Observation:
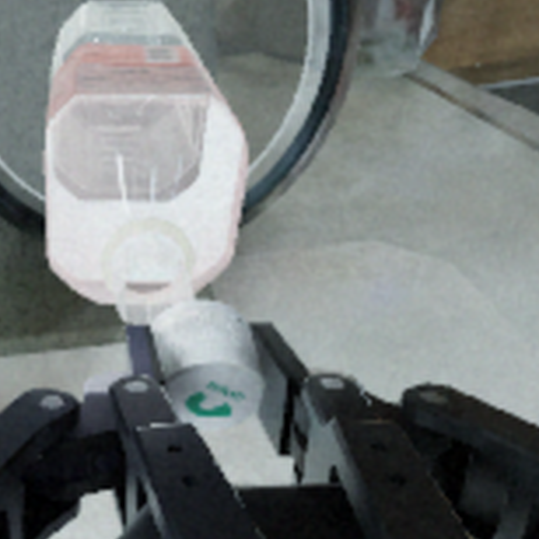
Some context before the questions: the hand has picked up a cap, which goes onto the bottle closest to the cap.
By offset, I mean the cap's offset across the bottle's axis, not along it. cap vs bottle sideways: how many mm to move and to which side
9.8 mm, left

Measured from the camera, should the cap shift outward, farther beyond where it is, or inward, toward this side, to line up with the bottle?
Inward

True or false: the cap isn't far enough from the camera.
False

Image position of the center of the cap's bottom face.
(195, 338)

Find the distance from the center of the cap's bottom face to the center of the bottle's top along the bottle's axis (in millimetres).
13.1 mm

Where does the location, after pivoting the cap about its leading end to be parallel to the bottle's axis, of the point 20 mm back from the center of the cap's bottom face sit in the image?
(206, 385)
